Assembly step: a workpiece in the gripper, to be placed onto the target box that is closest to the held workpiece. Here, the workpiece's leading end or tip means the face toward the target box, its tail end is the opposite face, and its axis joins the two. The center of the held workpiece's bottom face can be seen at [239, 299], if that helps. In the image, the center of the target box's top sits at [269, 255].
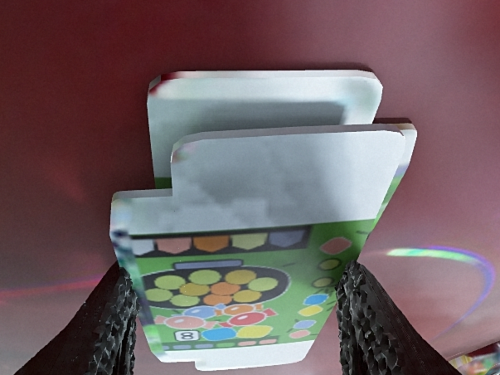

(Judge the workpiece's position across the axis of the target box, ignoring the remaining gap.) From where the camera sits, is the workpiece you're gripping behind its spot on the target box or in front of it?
Behind
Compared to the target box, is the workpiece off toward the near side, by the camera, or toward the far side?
Toward the far side, 5.0 mm.
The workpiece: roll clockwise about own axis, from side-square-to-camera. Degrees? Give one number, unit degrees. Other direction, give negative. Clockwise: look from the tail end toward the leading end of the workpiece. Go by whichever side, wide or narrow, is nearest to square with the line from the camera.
5.8
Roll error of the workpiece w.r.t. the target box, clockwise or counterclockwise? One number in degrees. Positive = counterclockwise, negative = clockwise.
1.2
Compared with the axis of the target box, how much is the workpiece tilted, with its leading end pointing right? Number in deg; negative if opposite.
0.3
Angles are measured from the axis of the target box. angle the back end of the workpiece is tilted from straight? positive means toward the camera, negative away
+3.4°
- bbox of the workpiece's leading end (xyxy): [111, 125, 396, 365]
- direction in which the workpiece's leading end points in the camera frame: [-0.12, -0.66, 0.74]
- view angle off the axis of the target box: 63.1°
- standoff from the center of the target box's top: 10.5 mm
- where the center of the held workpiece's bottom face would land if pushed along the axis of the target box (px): [235, 268]
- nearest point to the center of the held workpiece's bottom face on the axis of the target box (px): [275, 287]
